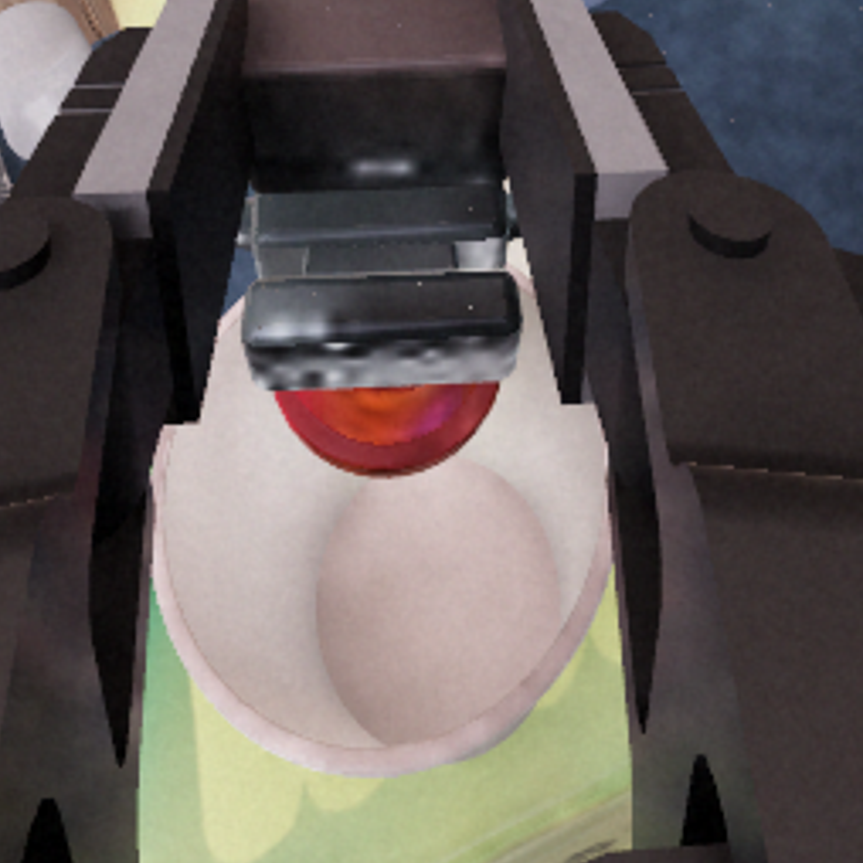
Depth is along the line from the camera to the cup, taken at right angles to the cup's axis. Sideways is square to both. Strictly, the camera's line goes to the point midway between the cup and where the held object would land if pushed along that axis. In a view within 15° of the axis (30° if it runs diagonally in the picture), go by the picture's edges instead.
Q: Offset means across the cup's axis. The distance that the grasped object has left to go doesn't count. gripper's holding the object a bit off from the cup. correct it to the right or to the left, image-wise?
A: to the left
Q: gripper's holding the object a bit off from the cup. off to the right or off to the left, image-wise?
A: to the right
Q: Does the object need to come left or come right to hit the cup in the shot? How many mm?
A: Left, 6.5 mm
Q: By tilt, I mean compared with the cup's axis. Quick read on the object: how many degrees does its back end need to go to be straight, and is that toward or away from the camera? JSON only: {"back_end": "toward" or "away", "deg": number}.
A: {"back_end": "away", "deg": 4}
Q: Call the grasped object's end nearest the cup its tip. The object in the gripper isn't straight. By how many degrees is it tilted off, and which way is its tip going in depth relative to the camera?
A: 4°, tip away from the camera
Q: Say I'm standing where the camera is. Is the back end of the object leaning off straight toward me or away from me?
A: Toward
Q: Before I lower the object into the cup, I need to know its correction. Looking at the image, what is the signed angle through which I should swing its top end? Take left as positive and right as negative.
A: 7°
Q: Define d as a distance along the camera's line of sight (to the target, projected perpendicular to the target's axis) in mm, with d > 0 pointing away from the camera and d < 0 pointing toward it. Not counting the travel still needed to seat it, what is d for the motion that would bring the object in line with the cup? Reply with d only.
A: -8.9
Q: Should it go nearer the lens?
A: Yes
